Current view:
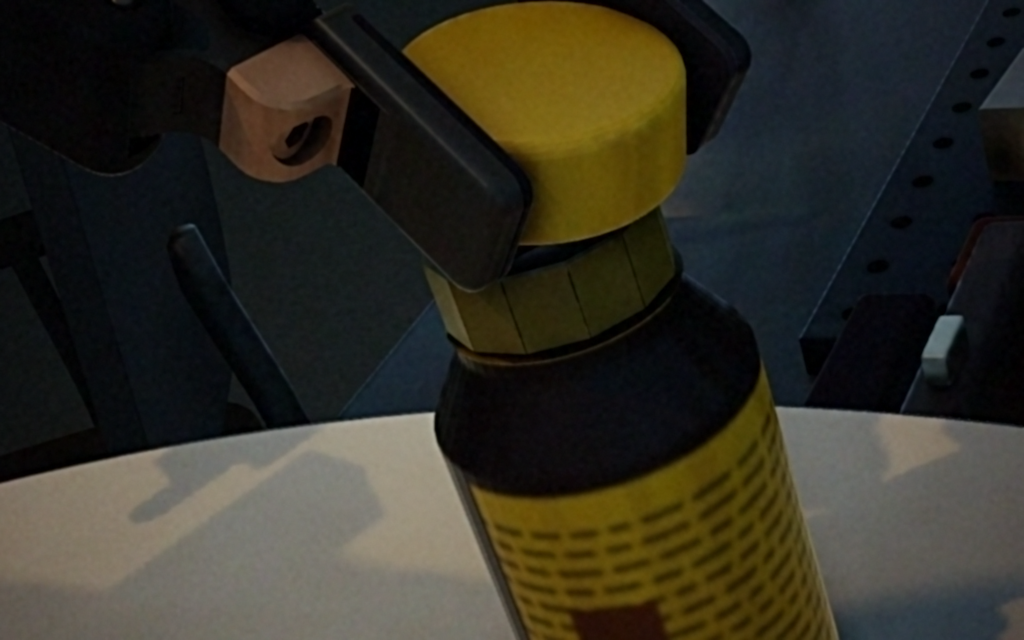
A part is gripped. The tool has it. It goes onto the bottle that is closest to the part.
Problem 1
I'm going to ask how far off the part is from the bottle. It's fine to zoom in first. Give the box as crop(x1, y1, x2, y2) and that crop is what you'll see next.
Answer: crop(360, 0, 890, 530)
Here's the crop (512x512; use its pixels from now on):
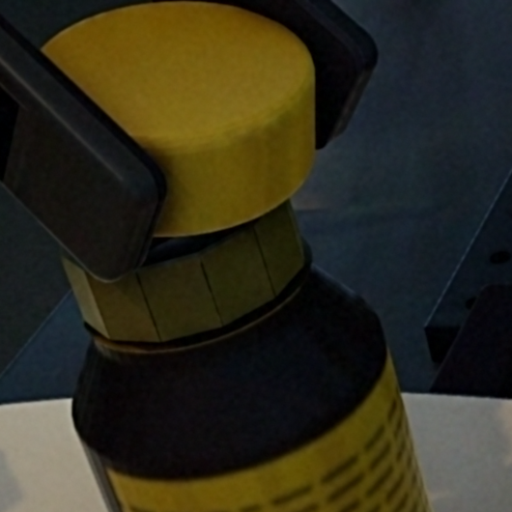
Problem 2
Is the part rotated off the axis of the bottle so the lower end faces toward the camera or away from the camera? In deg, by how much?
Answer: Away, 11°
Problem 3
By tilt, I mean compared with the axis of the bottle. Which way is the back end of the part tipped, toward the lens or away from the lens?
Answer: Toward the lens
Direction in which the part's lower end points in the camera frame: [0.07, 0.78, 0.62]
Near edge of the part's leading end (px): (195, 241)
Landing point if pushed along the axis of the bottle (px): (189, 207)
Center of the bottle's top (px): (169, 208)
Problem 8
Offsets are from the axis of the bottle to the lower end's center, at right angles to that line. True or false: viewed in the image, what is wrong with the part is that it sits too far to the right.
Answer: True
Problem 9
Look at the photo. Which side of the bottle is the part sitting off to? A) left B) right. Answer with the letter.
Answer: B
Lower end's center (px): (174, 161)
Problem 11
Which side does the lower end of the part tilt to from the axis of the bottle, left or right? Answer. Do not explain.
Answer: Left
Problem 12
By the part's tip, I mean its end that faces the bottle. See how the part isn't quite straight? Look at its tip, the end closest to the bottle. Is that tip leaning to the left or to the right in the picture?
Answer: Left
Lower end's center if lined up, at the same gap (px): (154, 162)
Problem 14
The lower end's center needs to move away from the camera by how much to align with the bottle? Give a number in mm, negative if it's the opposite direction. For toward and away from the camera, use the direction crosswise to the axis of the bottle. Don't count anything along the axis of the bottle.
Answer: 2.0
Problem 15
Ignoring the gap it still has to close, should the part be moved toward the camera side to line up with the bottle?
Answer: No
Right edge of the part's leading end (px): (310, 140)
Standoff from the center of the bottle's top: 8.1 mm
